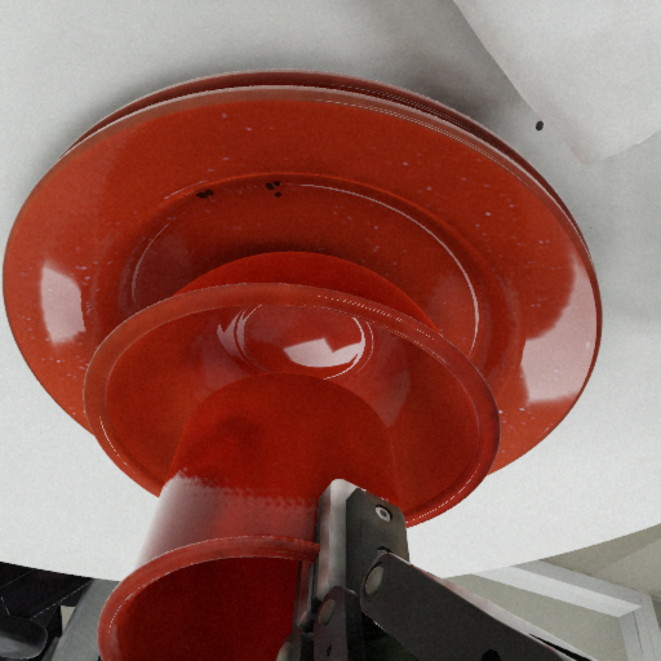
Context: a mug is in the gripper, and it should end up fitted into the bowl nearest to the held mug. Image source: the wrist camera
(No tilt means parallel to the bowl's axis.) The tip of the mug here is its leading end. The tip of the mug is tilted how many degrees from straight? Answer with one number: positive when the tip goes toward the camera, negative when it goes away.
-14°
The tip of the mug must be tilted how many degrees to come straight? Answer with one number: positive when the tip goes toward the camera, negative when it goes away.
+14°
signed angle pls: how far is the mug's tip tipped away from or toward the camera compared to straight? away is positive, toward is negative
+14°
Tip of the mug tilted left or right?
Left
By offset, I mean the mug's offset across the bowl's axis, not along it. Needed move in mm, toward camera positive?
-11.7 mm
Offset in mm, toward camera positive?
11.7 mm
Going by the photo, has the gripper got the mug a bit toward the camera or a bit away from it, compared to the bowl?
A bit toward the camera, 11.7 mm.
